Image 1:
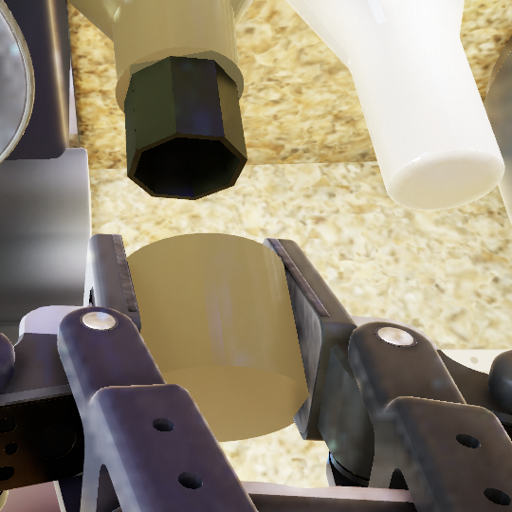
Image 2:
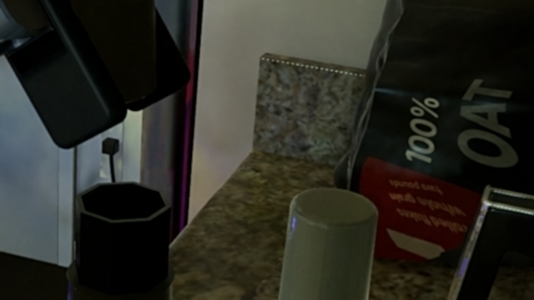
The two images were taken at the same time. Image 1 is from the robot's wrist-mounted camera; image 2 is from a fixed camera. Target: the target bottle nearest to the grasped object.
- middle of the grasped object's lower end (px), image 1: (198, 278)
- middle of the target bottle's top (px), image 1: (186, 168)
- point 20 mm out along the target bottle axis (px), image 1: (193, 246)
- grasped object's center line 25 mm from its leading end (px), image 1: (212, 404)
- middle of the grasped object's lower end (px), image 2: (96, 88)
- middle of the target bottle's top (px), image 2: (123, 201)
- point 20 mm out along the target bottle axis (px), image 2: (125, 134)
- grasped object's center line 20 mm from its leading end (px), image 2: (92, 14)
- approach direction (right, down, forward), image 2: [-0.08, 0.92, 0.39]
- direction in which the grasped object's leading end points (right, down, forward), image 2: [-0.02, 0.93, 0.36]
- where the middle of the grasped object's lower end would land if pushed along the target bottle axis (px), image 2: (94, 195)
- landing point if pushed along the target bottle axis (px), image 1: (185, 145)
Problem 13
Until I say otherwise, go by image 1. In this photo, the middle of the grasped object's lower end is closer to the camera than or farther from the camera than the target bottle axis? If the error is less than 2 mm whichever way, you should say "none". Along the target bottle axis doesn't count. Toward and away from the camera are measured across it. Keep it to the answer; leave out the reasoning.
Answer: closer
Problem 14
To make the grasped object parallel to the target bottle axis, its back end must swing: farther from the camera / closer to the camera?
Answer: farther
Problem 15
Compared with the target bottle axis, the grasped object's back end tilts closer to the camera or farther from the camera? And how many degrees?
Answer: closer, 4 deg
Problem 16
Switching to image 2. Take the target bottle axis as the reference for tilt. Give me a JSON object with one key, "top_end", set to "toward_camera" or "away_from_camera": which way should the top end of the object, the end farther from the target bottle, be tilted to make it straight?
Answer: {"top_end": "toward_camera"}
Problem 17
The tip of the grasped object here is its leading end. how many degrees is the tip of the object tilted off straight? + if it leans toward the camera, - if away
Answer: +2°
